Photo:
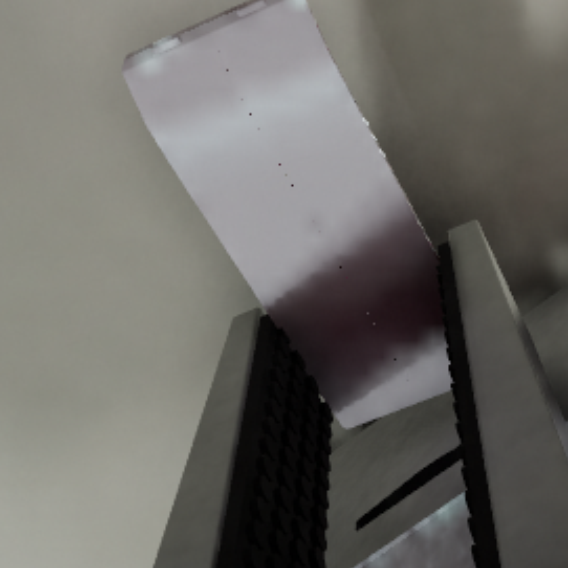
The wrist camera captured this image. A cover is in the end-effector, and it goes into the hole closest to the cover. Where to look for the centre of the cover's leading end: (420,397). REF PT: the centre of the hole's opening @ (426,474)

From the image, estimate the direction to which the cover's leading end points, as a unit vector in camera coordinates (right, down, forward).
[0.41, 0.79, 0.46]
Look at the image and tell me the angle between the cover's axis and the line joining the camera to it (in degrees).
48
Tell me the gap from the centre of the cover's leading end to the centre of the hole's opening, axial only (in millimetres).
4
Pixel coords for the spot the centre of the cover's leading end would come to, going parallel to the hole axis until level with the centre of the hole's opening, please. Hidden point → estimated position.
(437,416)
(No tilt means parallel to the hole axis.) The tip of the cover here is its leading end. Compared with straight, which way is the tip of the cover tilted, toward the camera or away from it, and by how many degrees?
Away from the camera, 21°
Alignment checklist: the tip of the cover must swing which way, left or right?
right
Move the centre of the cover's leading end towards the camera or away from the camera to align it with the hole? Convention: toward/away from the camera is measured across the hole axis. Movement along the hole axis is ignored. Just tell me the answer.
towards
